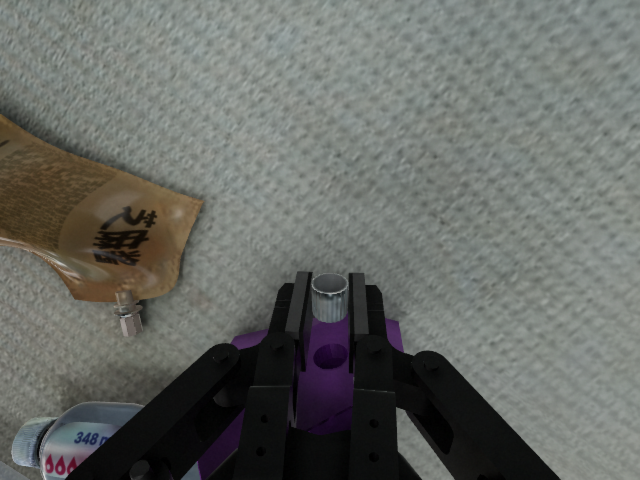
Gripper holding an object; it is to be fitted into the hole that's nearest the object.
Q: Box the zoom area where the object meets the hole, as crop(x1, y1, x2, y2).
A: crop(290, 250, 430, 390)
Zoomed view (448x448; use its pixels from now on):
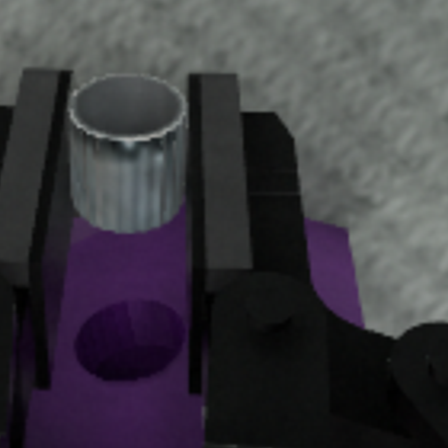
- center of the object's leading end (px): [127, 200]
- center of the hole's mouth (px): [129, 338]
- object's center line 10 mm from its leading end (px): [127, 141]
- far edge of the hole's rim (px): [121, 301]
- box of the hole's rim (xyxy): [74, 299, 185, 381]
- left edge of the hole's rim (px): [74, 351]
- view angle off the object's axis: 51.5°
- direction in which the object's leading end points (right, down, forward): [0.02, 0.88, 0.47]
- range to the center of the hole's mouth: 19.9 cm
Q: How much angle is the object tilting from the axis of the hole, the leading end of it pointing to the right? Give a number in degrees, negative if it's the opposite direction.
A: -9.6
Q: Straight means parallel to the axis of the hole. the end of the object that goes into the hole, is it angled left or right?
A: left
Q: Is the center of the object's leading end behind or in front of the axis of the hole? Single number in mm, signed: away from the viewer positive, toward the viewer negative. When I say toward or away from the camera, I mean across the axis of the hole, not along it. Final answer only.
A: -3
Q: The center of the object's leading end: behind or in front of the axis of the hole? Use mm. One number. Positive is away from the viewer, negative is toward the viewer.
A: -3
